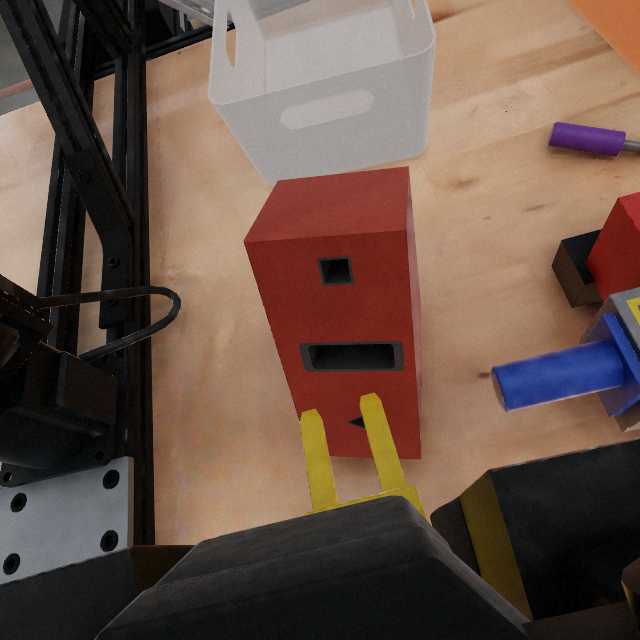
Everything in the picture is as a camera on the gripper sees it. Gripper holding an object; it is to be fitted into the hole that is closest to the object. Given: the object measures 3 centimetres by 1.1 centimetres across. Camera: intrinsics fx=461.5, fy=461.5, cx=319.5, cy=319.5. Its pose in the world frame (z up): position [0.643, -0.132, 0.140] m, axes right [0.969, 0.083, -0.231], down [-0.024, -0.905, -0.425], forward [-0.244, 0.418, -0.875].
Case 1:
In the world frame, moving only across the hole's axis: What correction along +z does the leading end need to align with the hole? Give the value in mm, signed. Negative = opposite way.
-5.3
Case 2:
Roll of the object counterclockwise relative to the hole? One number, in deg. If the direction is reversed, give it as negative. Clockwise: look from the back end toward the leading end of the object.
3
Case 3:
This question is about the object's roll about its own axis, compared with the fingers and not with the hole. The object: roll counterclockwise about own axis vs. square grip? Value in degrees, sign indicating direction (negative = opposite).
1
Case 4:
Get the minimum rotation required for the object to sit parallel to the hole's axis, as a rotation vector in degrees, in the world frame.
[-8, -8, -16]
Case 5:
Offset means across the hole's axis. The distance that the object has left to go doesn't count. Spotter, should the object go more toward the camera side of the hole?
No
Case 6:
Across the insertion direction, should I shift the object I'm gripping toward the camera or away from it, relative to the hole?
I should shift it away from the camera.
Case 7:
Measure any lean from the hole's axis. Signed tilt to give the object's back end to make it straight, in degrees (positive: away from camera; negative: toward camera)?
-4°
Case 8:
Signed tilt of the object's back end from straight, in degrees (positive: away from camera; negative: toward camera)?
+4°
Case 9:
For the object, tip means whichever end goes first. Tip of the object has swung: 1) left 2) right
1
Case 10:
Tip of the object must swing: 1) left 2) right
2
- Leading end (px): (338, 403)
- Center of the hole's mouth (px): (351, 357)
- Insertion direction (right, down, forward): [0.16, -0.63, 0.76]
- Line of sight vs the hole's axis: 44°
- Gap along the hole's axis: 27.3 mm
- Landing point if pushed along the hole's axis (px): (348, 345)
